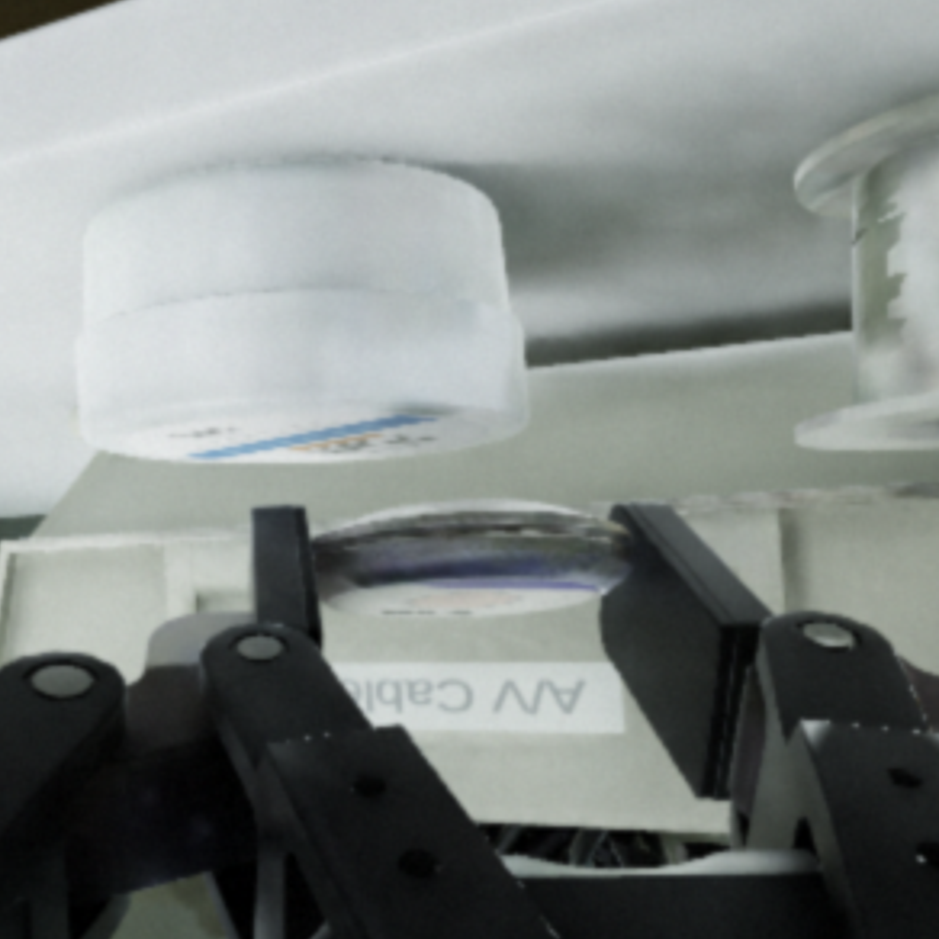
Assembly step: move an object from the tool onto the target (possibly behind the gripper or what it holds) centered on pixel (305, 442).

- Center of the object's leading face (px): (457,520)
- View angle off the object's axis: 78°
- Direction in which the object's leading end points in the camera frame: [-0.02, -0.97, 0.25]
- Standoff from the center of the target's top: 11.1 mm
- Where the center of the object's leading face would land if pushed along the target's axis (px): (453,436)
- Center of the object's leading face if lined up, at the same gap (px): (308,525)
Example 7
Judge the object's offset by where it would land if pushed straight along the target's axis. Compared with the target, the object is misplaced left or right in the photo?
Right
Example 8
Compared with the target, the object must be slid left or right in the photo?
Left
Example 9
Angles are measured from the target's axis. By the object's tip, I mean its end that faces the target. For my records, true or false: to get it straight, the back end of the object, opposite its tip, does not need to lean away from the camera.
False
